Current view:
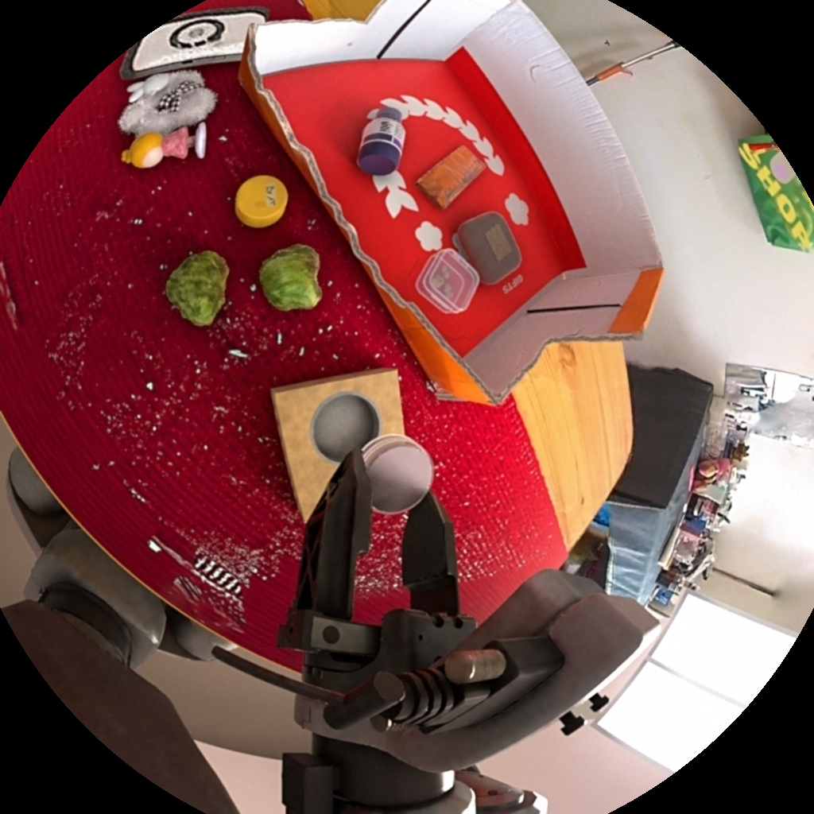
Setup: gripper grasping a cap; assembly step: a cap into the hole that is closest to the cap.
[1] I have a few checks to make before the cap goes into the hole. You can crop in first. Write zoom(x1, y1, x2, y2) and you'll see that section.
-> zoom(280, 350, 470, 540)
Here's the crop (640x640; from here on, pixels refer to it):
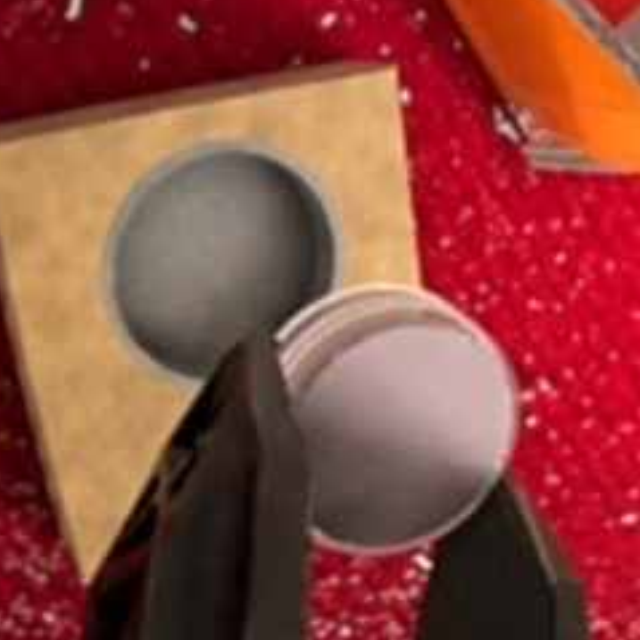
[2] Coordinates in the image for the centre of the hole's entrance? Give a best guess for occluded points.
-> [227, 268]
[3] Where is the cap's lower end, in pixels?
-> [366, 402]
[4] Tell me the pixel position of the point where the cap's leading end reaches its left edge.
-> [242, 420]
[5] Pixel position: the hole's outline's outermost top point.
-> [222, 150]
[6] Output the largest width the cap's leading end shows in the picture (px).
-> 253 px
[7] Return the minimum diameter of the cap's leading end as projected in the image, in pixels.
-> 212 px
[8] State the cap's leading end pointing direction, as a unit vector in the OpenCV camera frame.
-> [-0.42, -0.24, 0.88]
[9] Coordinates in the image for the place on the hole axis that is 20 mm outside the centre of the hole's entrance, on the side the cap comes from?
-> [267, 297]
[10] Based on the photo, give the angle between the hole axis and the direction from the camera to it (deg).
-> 23°
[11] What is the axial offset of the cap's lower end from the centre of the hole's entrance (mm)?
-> 36 mm
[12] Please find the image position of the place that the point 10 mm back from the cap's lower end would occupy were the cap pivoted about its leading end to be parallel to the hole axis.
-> [396, 425]
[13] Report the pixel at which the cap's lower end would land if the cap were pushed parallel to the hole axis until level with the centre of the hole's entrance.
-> [278, 335]
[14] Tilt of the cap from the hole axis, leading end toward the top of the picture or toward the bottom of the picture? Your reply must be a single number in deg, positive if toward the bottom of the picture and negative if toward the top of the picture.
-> -4
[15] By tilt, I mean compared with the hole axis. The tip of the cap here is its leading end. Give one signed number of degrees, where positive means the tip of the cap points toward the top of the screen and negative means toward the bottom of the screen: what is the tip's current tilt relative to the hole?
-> 4
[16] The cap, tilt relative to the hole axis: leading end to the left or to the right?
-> Right
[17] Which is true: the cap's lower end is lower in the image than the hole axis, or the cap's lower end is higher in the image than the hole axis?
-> Lower
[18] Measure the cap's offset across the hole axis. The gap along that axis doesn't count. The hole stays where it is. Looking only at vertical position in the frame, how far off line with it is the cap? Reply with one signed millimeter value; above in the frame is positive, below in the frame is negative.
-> -13 mm
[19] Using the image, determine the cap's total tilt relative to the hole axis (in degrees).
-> 6°
